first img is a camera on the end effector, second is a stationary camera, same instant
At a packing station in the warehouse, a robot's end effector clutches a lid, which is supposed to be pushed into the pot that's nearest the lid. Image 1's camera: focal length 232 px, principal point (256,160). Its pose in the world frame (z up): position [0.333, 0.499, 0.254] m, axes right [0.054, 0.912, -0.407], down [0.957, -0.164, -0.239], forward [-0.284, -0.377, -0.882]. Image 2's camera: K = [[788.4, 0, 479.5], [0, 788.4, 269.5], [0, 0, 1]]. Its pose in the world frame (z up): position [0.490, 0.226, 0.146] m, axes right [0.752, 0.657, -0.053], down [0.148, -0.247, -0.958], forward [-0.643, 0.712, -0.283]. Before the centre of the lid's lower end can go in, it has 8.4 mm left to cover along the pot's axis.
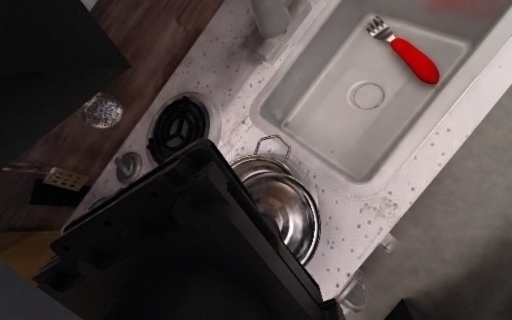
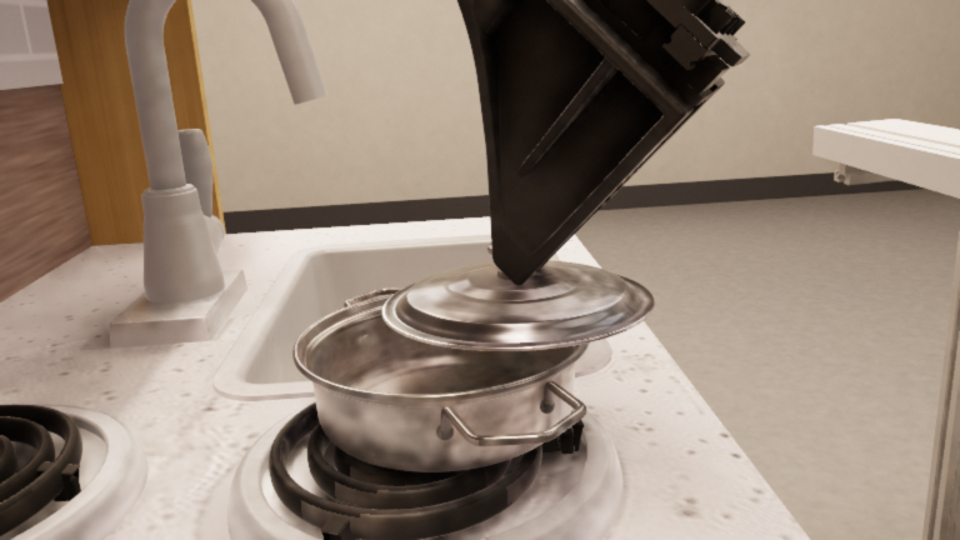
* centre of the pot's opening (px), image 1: (251,204)
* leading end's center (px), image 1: (267,222)
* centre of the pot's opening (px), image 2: (442,332)
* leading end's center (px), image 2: (516,303)
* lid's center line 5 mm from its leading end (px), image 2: (516,289)
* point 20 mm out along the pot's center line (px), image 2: (438,276)
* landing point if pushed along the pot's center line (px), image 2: (517,326)
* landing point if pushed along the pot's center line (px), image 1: (270,222)
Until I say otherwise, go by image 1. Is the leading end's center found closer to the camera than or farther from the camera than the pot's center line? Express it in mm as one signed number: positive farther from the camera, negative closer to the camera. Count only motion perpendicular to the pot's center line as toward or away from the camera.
-21
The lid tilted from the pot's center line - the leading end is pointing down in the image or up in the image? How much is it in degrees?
down, 0.8°
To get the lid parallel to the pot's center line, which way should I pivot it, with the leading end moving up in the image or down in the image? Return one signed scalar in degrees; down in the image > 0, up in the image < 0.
-0.8
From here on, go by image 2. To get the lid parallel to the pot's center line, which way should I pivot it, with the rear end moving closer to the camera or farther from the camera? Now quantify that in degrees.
closer, 1.1°
